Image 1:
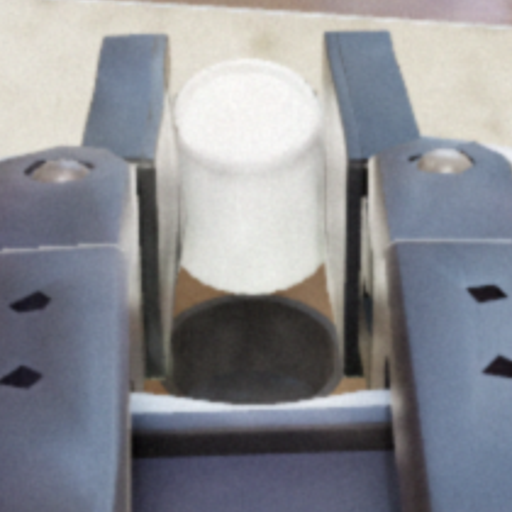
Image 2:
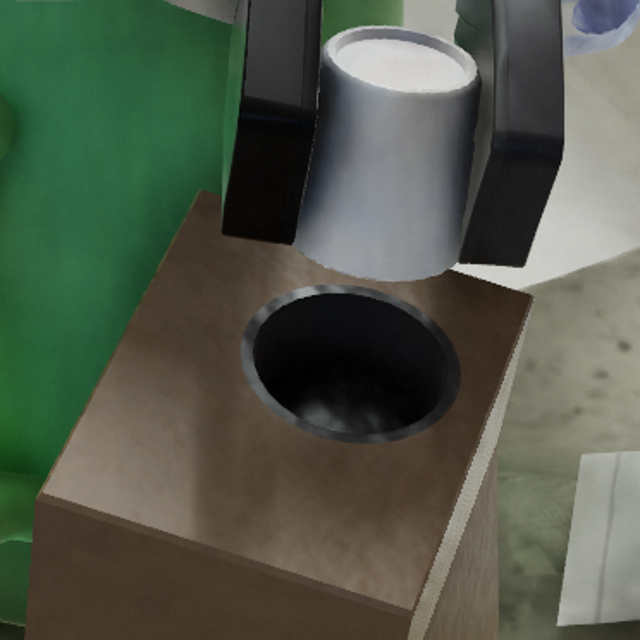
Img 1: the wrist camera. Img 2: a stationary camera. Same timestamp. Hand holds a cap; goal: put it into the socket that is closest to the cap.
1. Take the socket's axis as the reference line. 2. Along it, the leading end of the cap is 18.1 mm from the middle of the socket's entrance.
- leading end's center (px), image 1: (250, 230)
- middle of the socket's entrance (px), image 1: (250, 354)
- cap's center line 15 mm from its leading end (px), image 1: (248, 140)
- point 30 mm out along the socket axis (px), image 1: (245, 141)
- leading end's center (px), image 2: (372, 237)
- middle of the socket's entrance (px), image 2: (351, 361)
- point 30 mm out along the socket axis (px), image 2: (393, 147)
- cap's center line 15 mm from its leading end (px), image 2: (394, 100)
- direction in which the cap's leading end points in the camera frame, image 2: [-0.19, 0.82, 0.54]
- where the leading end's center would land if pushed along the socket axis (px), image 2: (348, 362)
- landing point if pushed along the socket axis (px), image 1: (253, 353)

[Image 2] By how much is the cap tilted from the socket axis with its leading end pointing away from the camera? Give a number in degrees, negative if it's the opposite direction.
-15

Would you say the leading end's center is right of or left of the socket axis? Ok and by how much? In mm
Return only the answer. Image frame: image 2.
0 mm

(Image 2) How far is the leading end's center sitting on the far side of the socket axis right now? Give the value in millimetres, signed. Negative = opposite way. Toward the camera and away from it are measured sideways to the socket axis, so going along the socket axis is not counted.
0

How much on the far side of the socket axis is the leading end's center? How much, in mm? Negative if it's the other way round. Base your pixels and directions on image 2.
0
